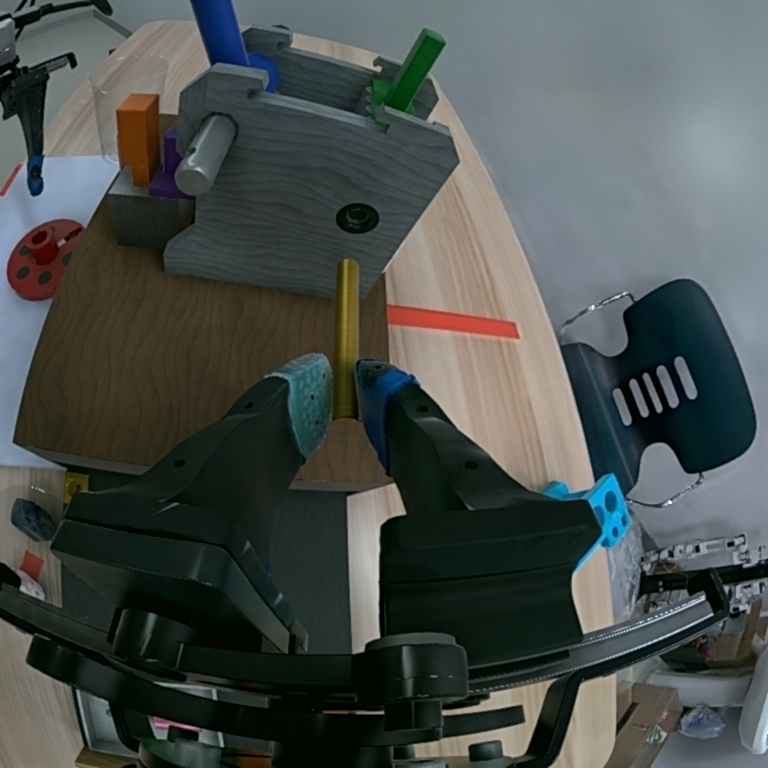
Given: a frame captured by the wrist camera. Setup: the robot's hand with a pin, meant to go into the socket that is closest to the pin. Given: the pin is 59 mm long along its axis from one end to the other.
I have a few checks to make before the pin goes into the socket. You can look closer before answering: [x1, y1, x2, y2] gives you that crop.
[260, 190, 440, 370]
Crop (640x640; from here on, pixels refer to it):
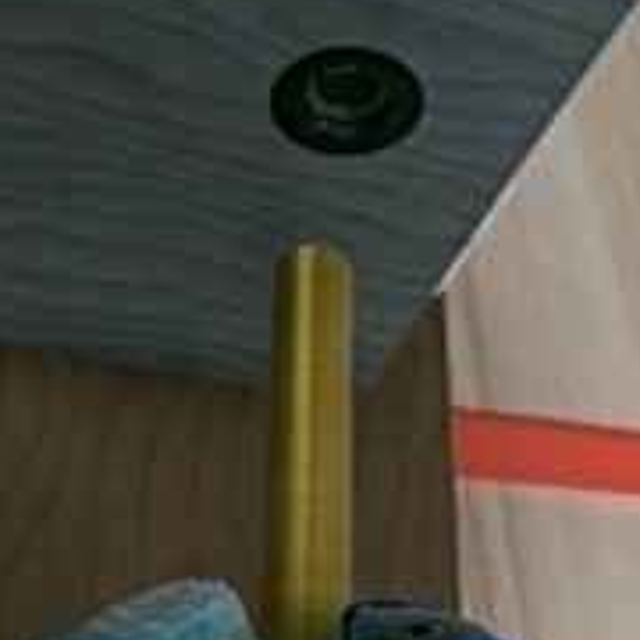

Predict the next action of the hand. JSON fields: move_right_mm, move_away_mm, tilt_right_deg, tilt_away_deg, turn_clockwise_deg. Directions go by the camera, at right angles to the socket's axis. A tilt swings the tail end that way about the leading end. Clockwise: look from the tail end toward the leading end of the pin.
{"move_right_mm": 3.0, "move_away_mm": 0.1, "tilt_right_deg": -1, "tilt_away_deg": 0, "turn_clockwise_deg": 0}
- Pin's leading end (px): (312, 267)
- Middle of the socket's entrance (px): (347, 102)
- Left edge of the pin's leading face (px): (273, 266)
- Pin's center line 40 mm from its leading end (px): (305, 613)
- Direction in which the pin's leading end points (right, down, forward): [-0.03, -0.93, 0.38]
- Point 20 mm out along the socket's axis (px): (342, 228)
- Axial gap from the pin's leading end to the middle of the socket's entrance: 25.8 mm
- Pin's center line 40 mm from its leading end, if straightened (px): (298, 613)
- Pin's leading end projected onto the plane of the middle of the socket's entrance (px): (321, 100)
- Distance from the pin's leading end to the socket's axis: 3.0 mm
